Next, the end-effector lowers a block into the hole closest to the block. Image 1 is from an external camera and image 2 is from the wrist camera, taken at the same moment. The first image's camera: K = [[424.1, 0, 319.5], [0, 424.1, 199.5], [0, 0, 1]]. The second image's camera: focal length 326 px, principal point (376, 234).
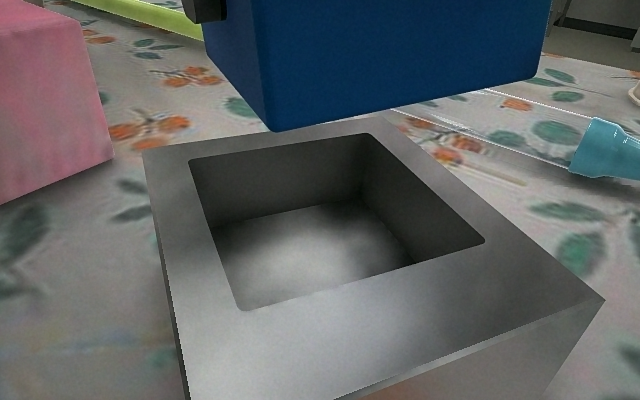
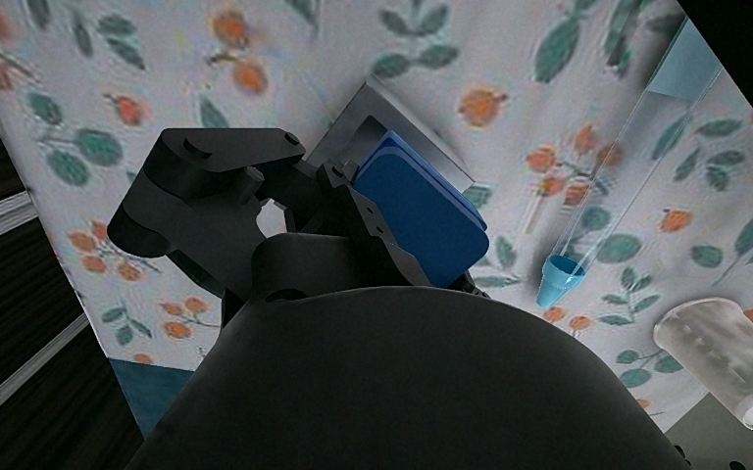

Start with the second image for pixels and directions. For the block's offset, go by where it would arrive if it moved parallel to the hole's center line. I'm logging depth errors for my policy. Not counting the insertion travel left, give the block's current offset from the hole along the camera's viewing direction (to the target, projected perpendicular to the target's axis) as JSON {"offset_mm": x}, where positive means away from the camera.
{"offset_mm": -0.9}

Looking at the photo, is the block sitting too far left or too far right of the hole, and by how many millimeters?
Too far right, 12.5 mm

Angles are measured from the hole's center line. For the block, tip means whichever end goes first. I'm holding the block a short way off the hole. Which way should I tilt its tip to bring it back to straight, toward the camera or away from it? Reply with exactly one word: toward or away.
toward

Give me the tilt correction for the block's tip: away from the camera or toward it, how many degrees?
Toward the camera, 6°
